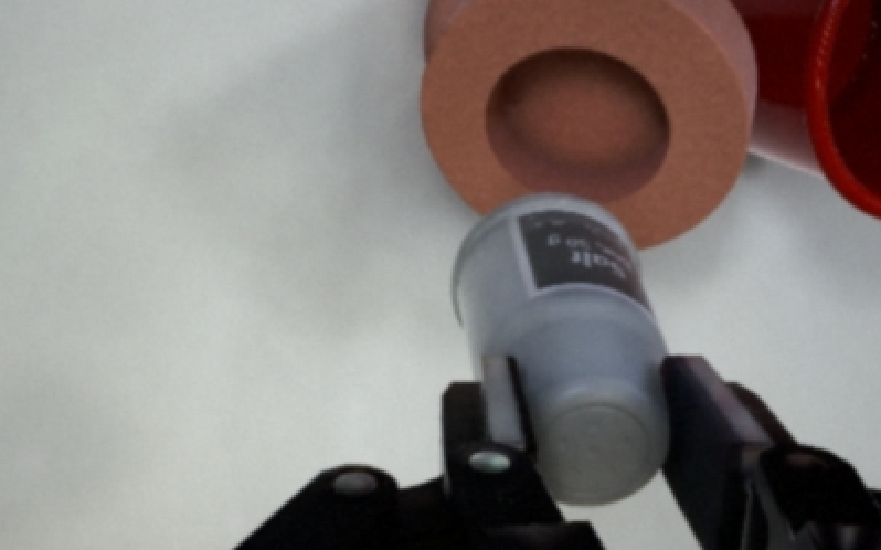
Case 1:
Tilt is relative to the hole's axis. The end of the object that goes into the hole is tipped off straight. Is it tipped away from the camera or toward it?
away
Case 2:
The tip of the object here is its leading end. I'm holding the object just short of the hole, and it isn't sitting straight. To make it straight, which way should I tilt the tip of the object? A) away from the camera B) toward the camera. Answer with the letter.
B
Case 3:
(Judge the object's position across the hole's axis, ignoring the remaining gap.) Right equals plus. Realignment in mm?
-5.7 mm
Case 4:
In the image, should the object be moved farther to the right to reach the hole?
No
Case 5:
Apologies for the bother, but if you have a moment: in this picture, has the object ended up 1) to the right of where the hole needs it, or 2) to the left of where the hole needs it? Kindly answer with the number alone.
1
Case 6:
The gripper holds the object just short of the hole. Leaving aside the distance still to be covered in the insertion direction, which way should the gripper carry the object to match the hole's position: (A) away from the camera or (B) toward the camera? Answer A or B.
B
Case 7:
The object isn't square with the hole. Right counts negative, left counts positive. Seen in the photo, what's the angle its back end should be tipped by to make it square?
14°
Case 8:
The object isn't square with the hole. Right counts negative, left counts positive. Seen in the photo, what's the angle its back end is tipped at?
-14°
